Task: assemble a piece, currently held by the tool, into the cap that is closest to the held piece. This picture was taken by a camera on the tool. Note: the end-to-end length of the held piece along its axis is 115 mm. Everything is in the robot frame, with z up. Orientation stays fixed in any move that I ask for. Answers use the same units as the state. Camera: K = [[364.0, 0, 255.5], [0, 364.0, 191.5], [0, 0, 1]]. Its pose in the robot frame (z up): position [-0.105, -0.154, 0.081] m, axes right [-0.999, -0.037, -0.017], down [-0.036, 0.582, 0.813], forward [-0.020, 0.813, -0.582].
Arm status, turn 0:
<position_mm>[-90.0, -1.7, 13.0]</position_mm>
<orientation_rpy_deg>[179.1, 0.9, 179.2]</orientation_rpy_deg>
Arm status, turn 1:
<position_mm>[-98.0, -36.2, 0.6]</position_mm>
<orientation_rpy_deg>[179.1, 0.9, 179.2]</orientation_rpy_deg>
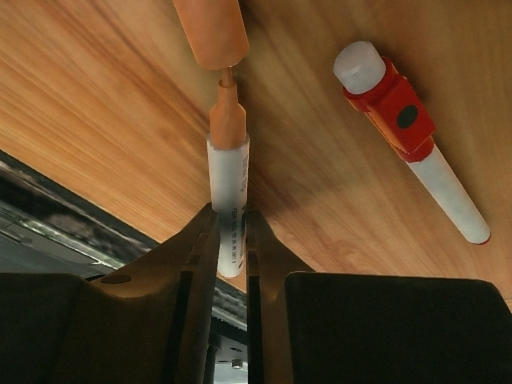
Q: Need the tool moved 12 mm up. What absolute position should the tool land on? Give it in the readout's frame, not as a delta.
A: [-98.0, -36.2, 12.6]

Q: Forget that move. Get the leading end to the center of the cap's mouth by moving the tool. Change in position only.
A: [0.7, -4.6, 2.1]

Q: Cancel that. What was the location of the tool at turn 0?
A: [-90.0, -1.7, 13.0]
